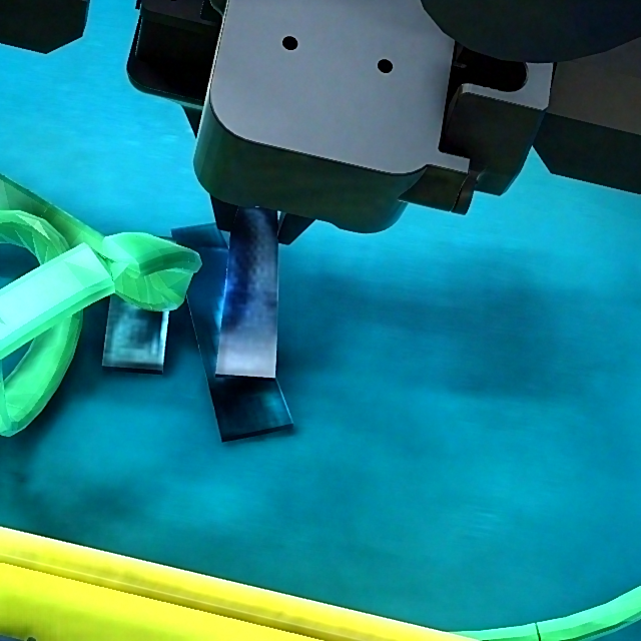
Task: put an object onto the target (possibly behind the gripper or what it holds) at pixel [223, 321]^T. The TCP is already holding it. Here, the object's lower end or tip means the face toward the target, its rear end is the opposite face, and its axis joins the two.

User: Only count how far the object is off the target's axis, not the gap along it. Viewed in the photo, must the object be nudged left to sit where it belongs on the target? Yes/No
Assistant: Yes
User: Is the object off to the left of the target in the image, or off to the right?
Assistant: It's off to the right.
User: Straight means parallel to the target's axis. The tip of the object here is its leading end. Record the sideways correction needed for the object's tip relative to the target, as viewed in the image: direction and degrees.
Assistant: Right, 5°
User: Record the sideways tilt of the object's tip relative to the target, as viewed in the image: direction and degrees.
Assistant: Left, 5°
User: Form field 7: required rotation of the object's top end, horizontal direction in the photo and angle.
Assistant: Left, 5°
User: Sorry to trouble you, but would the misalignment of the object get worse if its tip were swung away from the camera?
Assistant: Yes
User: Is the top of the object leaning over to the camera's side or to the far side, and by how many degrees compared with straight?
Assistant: To the camera's side, 13 degrees.
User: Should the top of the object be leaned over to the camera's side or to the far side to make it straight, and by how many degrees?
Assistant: To the far side, 13 degrees.
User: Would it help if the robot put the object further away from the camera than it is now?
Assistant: No
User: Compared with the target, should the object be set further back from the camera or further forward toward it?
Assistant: Further forward
